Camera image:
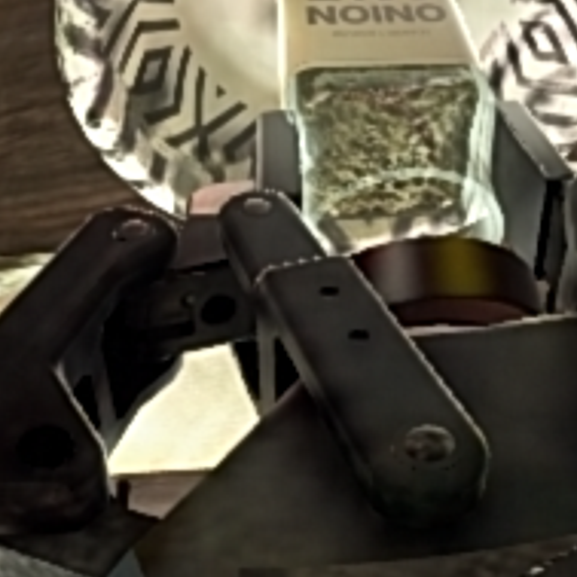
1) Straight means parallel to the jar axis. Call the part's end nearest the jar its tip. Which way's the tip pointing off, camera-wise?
Toward the camera.
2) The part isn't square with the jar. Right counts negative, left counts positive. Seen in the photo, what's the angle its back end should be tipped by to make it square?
-1.7°
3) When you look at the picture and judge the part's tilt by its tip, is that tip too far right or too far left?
The tip is too far right.
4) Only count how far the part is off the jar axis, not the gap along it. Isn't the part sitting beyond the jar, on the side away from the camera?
Yes
